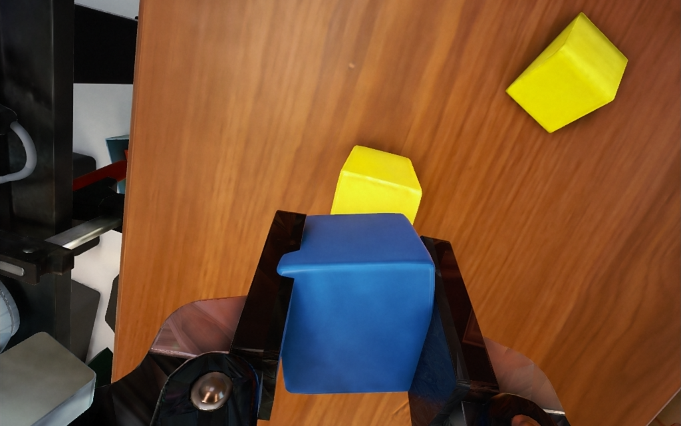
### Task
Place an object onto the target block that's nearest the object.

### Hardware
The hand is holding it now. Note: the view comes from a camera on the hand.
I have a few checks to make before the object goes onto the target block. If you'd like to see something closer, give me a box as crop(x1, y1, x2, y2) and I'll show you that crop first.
crop(190, 100, 470, 380)
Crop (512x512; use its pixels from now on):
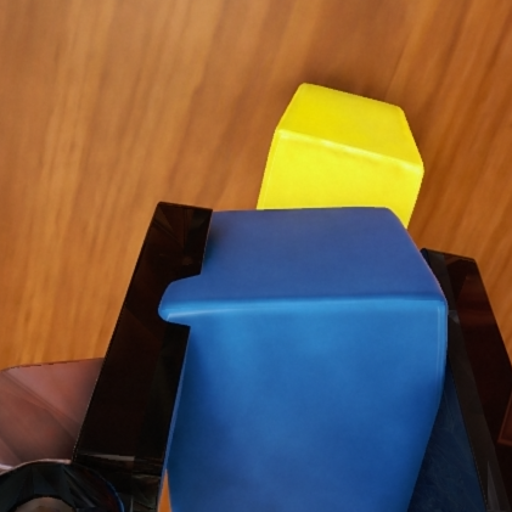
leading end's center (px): [291, 299]
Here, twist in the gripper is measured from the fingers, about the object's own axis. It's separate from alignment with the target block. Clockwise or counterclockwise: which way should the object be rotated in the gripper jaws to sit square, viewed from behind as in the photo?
Clockwise
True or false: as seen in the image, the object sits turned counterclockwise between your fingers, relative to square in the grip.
True
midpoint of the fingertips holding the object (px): [300, 279]
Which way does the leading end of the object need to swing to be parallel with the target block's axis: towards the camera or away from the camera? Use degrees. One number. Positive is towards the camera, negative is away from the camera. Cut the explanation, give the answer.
2
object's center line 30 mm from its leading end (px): [302, 425]
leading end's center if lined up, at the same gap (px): [324, 283]
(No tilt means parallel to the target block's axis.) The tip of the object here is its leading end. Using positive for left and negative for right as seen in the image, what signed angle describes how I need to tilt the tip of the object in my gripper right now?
-7°
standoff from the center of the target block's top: 27 mm
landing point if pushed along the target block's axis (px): [305, 232]
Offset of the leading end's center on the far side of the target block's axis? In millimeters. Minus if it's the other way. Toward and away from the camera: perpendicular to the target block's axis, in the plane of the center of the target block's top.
4
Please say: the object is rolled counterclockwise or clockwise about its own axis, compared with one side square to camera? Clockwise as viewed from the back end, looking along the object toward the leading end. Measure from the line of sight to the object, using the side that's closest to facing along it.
clockwise
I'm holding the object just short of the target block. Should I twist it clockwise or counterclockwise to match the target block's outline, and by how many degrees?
Clockwise, 14 degrees.
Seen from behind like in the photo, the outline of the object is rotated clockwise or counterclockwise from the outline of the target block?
counterclockwise
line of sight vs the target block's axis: 21°
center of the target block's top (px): [331, 219]
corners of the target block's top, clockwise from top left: [274, 127], [428, 166], [383, 303], [241, 266]
